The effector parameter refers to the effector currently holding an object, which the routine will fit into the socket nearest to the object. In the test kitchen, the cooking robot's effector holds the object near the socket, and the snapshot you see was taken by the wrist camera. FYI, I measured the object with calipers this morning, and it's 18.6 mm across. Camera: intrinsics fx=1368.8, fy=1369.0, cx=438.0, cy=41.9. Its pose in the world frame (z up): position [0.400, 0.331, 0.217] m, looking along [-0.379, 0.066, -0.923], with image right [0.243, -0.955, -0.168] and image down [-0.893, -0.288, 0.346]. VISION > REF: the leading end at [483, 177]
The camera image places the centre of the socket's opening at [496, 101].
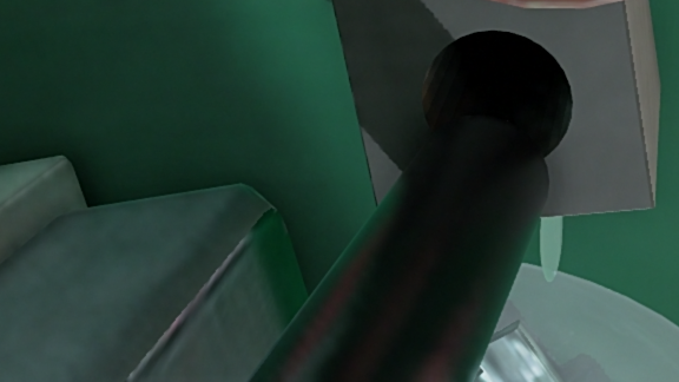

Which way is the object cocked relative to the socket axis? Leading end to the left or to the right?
right

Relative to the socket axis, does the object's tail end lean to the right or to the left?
left

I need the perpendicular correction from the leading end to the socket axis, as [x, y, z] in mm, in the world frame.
[10.7, 1.2, 0.0]

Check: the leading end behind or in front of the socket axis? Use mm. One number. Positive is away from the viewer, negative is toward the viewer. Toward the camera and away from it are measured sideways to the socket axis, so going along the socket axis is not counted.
10.7

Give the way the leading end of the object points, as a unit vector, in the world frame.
[-0.11, -0.08, -0.99]

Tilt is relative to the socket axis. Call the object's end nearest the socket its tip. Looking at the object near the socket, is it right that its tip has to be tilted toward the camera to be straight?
Yes

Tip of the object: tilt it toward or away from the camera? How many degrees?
Toward, 6°
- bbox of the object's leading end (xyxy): [417, 112, 550, 241]
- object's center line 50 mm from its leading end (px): [396, 331]
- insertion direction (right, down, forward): [0.17, -0.35, 0.92]
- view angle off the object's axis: 21°
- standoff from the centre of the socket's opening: 1.7 mm
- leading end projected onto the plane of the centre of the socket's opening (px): [485, 172]
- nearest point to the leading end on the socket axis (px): [494, 106]
